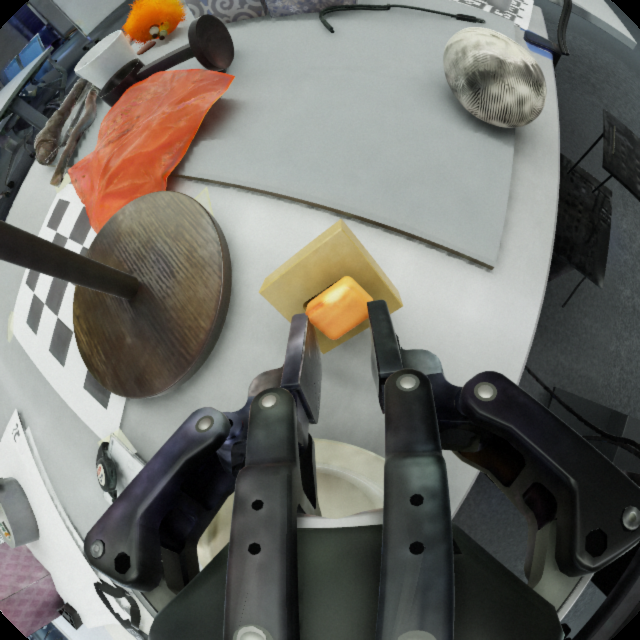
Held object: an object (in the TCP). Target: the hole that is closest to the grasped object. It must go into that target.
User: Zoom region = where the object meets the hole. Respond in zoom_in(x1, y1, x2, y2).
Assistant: zoom_in(280, 220, 410, 350)
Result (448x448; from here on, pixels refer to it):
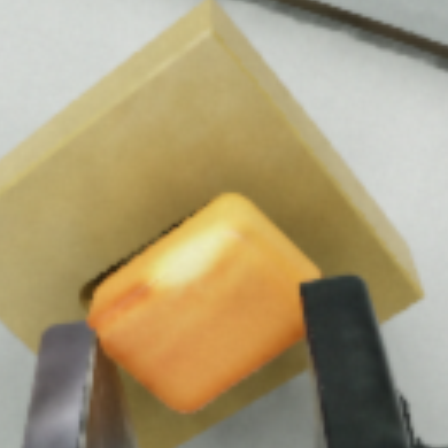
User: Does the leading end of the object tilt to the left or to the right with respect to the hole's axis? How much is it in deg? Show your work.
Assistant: Leading end at (205, 280)
10 mm back along its center line: (210, 315)
If it were straight, that would be at (205, 328)
The difference has a component of 4.8 px to the right
At about 9.34 px/mm, that's 4.8 / 9.34 = 0.5 mm
Its rear end leans asin(0.5 / 10) = 3° that way, so its leading end points to the left
So: Left, 3°
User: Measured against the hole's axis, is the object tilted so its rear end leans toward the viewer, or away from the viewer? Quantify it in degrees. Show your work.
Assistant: Leading end at (205, 280)
10 mm back along its center line: (210, 315)
If it were straight, that would be at (205, 328)
The difference has a component of 12.2 px toward the viewer
At about 7.81 px/mm, that's 12.2 / 7.81 = 1.6 mm
Its rear end leans asin(1.6 / 10) = 9° that way, so its leading end points away from the viewer
So: Toward, 9°
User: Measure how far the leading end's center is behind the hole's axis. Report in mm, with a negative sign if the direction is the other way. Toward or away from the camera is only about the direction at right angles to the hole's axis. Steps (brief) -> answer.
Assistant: Leading end at (205, 280), hole at (203, 292)
Gap along the axis ≈ 5.0 mm
Pushed straight in, it lands at (205, 258)
Its miss has a component of 34.1 px toward the viewer
Scale that way ≈ 7.11 px/mm
Offset = 34.1 / 7.11 = 4.8 mm
So: -4.8
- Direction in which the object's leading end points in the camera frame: [0.01, -0.43, 0.90]
